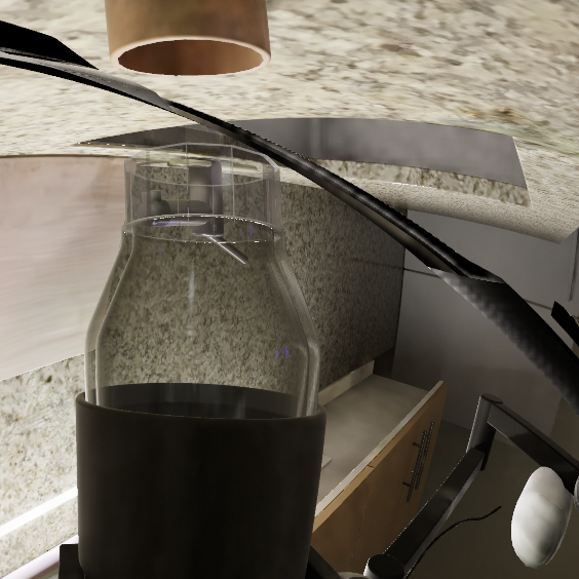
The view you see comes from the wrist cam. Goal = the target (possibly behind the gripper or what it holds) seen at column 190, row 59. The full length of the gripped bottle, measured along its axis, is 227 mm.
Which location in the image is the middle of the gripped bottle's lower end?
x=201, y=167
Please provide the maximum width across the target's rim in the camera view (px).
145
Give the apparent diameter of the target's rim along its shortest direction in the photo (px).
36
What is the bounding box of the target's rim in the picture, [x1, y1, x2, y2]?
[118, 39, 262, 75]
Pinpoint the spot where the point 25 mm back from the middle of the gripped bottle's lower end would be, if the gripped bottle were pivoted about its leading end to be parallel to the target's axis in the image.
x=204, y=256
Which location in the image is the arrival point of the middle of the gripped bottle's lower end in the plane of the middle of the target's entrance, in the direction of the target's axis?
x=192, y=41
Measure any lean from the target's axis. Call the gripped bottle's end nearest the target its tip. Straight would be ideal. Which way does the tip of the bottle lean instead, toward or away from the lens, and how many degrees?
Away from the lens, 13°
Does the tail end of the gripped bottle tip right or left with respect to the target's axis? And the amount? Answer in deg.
1° left
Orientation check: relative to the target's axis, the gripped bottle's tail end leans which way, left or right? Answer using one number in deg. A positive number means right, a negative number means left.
-1
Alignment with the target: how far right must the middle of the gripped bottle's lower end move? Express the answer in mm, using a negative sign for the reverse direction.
-0.9
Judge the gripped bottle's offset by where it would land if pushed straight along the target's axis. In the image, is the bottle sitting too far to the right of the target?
Yes
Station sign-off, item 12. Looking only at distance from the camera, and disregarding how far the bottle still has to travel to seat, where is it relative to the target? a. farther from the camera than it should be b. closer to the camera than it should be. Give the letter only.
b
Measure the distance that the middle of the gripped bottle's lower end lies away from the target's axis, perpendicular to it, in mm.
19.1
